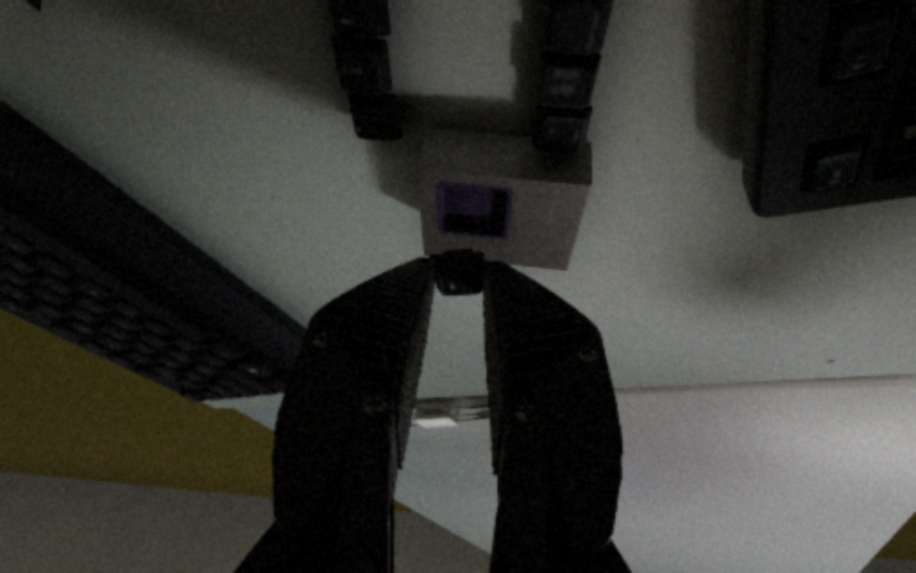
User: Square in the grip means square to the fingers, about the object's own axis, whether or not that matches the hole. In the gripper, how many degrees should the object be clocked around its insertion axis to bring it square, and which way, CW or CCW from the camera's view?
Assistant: 9° CW
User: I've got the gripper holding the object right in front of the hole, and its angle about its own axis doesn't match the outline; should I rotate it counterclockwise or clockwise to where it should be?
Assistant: Rotate it 8° clockwise.
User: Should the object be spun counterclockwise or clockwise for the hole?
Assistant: Clockwise
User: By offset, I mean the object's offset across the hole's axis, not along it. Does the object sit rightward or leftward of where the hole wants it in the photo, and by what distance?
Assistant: Leftward, 1.8 mm
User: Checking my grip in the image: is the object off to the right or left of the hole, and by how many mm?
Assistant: Left, 1.8 mm
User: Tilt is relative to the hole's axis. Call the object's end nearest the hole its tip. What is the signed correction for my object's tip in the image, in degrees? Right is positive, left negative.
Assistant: 6°
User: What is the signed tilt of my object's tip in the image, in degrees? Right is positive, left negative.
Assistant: -6°
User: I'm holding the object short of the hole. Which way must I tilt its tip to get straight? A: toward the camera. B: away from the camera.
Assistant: A
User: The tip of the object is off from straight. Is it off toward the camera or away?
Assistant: away
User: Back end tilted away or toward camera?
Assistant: toward
